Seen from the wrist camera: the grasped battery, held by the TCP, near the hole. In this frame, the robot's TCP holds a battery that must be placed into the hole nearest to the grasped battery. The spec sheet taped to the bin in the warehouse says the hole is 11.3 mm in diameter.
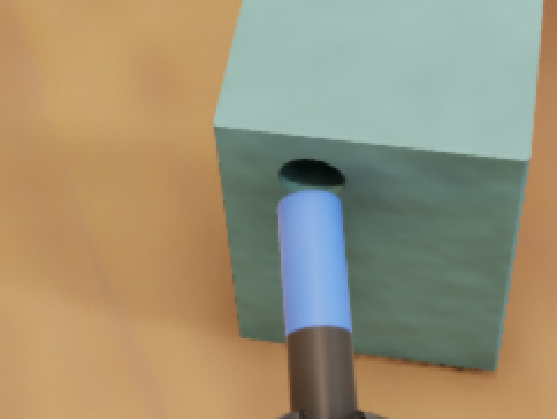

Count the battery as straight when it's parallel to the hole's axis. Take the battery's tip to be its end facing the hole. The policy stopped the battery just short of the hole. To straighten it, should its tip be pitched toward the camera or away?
Its tip should be pitched away from the camera.
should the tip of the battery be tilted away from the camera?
yes
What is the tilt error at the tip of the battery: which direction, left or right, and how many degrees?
Left, 13°
